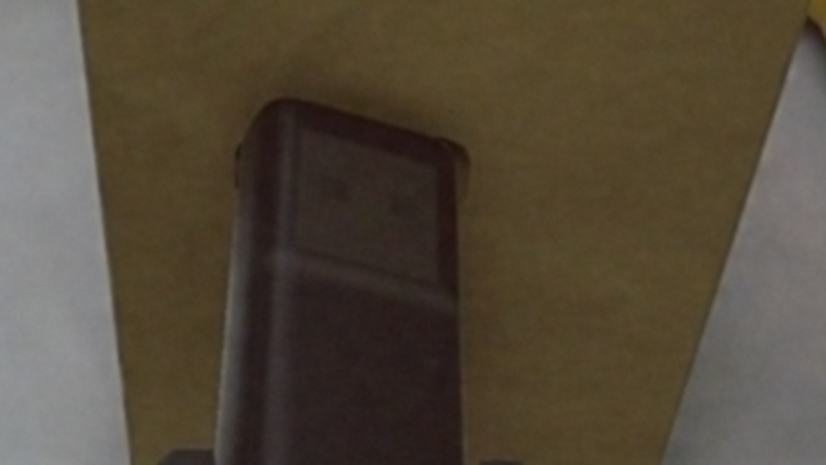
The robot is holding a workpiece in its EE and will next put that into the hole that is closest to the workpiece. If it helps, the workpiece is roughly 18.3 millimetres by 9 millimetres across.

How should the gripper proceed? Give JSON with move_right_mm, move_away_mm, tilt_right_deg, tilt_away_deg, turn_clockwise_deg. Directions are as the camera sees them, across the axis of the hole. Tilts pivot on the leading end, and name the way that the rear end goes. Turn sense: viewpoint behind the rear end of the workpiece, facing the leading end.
{"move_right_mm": 0.3, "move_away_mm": 6.3, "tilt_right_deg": 0, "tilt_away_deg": -1, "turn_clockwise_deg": -22}
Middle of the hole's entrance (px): [351, 175]
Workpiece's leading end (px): [349, 140]
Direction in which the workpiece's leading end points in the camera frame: [0.02, -0.72, 0.70]
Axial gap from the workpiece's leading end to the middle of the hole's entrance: 1 mm
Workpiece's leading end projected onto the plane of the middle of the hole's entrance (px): [349, 129]
